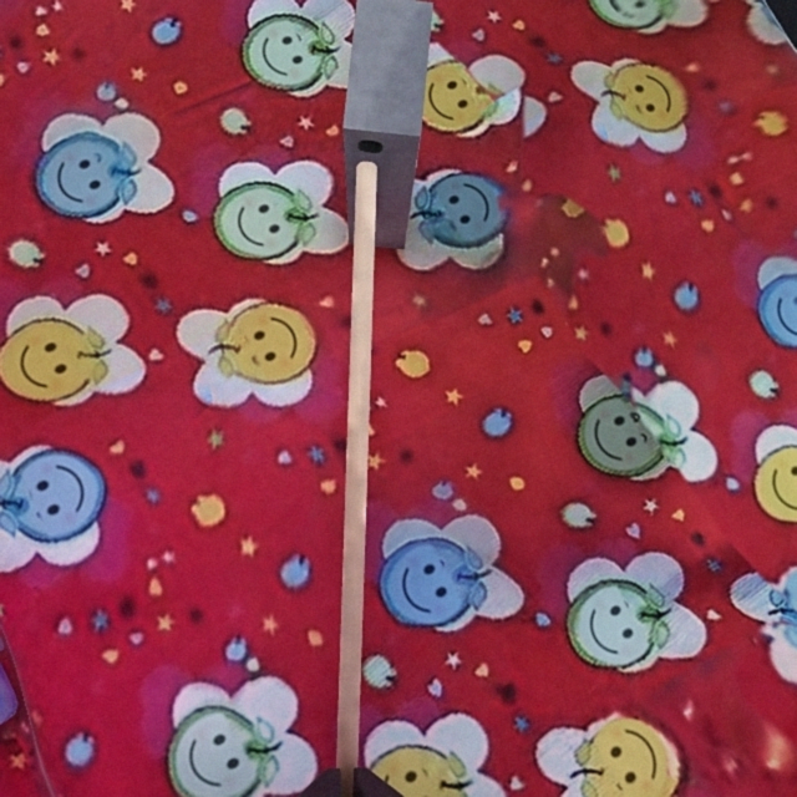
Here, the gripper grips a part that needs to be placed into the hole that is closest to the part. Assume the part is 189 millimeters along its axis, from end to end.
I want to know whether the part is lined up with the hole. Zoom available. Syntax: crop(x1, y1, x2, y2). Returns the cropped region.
crop(280, 110, 470, 300)
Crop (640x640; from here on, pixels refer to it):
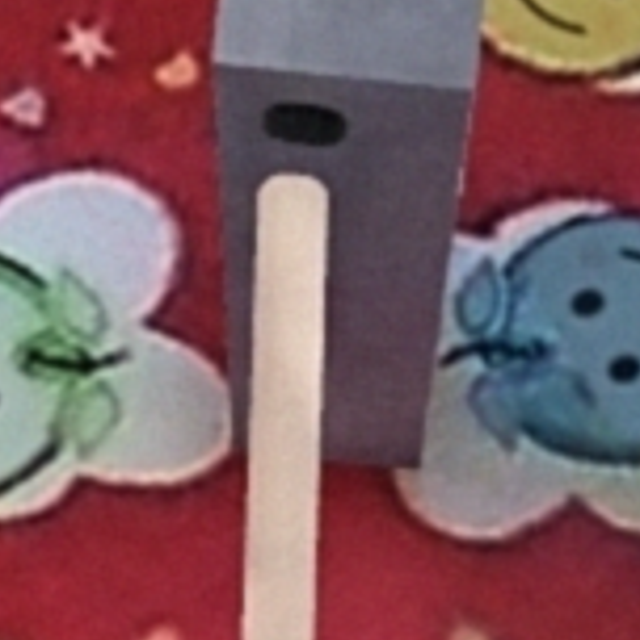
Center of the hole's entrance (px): (304, 124)
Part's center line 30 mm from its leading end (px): (279, 605)
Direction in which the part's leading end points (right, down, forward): [0.02, -0.98, 0.18]
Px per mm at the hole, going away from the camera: 6.9
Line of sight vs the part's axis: 63°
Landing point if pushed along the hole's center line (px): (301, 107)
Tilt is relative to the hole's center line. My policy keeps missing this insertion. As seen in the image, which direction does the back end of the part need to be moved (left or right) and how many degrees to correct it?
Left, 4 degrees
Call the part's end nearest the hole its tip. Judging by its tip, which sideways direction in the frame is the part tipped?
Left
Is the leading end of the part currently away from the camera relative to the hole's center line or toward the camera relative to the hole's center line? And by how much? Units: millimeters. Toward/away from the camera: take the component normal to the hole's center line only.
Toward, 2.3 mm
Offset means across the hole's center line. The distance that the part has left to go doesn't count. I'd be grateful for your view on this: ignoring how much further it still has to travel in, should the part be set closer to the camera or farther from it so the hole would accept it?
farther
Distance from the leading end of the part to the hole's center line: 2.4 mm
